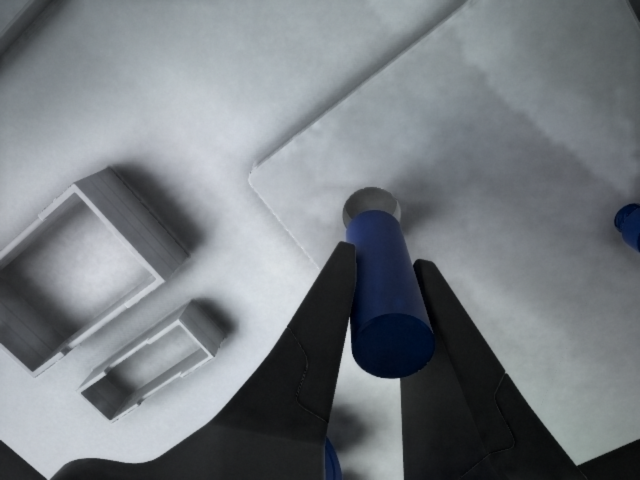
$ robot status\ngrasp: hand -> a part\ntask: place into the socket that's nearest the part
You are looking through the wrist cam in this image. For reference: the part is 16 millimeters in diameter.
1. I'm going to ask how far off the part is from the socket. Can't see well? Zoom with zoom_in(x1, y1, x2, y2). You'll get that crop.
zoom_in(300, 140, 520, 360)
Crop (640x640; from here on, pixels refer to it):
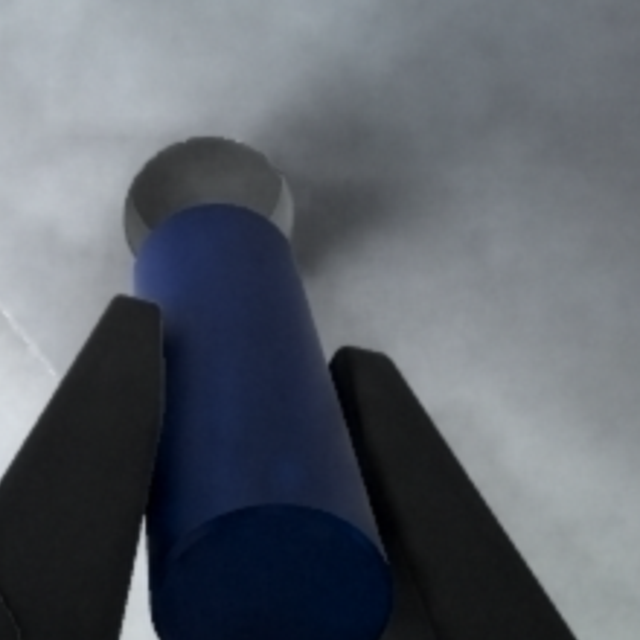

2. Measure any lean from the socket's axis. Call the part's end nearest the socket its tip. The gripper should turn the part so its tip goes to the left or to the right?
So the tip goes to the right.

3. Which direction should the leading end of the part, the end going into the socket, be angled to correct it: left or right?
right

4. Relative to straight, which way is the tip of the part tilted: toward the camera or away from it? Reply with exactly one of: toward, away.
toward

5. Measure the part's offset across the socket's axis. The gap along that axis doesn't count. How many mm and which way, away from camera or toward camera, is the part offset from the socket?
4.0 mm away from the camera.

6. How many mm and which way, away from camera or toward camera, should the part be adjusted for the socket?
4.0 mm toward the camera.
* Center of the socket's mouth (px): (208,218)
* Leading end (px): (214,276)
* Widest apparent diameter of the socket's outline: 167 px
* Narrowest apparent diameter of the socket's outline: 157 px
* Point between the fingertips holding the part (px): (215,360)
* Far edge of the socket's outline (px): (213,296)

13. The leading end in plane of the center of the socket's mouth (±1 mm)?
No
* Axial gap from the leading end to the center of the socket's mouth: 6.1 mm
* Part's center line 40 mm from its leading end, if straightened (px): (228,476)
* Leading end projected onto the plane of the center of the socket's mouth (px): (212,255)
